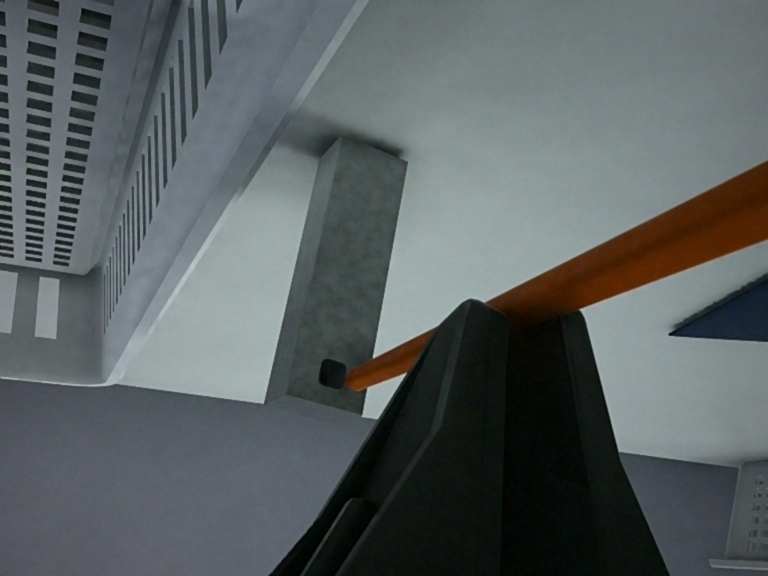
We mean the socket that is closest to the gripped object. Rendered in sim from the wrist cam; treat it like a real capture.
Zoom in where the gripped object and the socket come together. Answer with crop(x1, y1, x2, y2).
crop(290, 330, 410, 450)
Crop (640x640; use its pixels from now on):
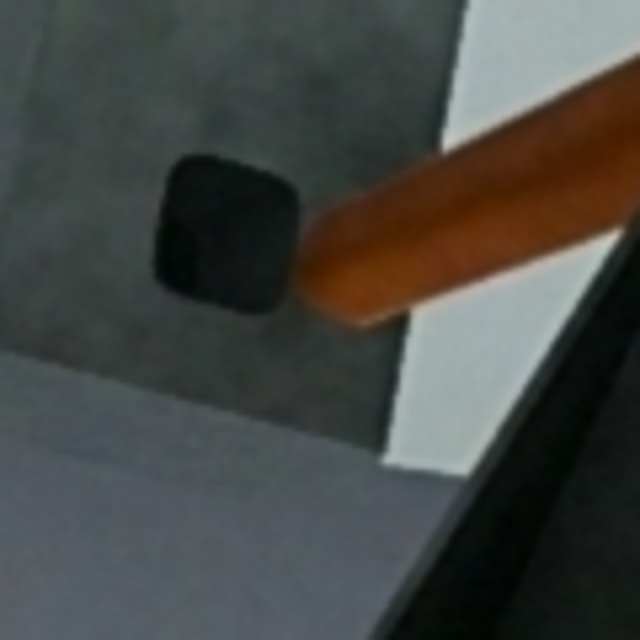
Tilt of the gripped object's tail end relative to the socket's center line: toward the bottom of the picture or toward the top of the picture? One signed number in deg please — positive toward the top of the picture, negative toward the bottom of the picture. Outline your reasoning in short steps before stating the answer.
Leading end at x=338, y=270
20 mm back along its center line: x=565, y=172
If it were straight, that would be at x=561, y=183
The difference has a component of 9.1 px toward the top of the picture
At about 27.66 px/mm, that's 9.1 / 27.66 = 0.3 mm
Its tail end leans asin(0.3 / 20) = 1° that way, so its leading end points toward the bottom of the picture
Final answer: 1
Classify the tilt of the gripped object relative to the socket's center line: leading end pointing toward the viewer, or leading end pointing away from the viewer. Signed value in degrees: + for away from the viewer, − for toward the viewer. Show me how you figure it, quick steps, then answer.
If it were straight, the gripped object would be seen about 26° from end-on
It's seen about 27° from end-on
Its tail end leans 27 - 26 = 1° away from the viewer, so its leading end points toward the viewer
Final answer: -1
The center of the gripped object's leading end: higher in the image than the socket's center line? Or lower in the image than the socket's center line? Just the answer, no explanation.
Lower
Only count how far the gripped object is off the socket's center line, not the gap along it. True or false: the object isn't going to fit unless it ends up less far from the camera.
True
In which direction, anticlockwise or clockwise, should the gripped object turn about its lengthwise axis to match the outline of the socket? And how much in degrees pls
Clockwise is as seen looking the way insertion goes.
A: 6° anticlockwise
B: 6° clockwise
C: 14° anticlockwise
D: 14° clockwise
C
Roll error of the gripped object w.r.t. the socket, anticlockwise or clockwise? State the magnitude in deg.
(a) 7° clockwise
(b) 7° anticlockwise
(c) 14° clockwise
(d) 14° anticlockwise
c
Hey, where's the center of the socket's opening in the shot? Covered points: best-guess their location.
x=227, y=234
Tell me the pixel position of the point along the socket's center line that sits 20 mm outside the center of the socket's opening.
x=433, y=144
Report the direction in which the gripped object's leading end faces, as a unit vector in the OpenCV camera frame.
[-0.44, 0.28, 0.85]
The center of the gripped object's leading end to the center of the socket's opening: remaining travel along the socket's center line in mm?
4.3 mm
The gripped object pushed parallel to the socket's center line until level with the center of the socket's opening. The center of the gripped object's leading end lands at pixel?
x=297, y=287
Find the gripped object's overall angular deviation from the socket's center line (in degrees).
1
